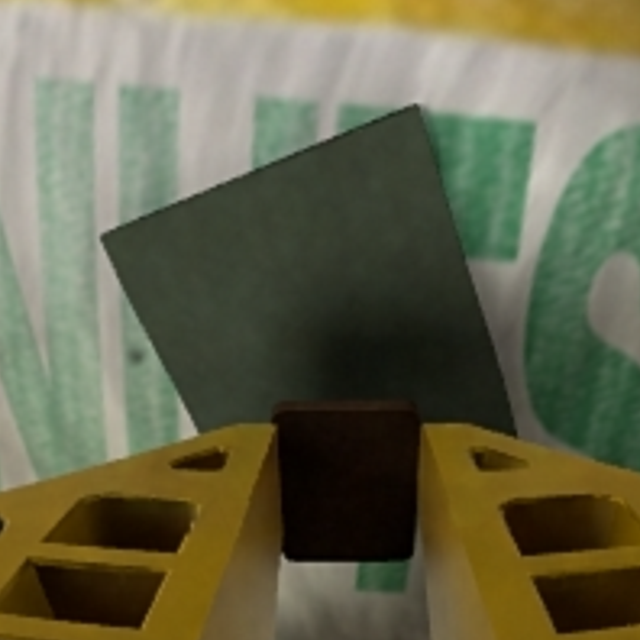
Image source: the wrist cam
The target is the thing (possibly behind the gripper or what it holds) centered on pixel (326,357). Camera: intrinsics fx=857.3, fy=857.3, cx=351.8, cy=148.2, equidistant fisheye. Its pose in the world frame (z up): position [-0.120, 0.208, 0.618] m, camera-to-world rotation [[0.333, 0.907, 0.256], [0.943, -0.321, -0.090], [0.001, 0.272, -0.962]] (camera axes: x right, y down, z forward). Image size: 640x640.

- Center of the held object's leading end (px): (347, 481)
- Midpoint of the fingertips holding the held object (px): (347, 458)
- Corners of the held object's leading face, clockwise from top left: (271, 399), (419, 398), (413, 550), (283, 552)
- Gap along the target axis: 26.0 mm
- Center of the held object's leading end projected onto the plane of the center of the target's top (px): (347, 369)
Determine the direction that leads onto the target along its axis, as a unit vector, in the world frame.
[0.00, 0.00, -1.00]
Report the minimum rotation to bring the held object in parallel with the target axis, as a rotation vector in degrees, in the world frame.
[-1, -3, 0]
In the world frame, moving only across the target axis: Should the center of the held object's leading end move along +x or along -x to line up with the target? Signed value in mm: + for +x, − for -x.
-2.9
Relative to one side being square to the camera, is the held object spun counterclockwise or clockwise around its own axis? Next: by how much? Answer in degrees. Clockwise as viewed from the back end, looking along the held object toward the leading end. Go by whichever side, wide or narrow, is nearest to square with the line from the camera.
Counterclockwise, 1.1°
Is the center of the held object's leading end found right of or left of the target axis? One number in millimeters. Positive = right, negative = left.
3.0
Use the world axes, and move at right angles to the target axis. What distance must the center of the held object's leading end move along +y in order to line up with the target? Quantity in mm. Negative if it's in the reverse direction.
-2.1
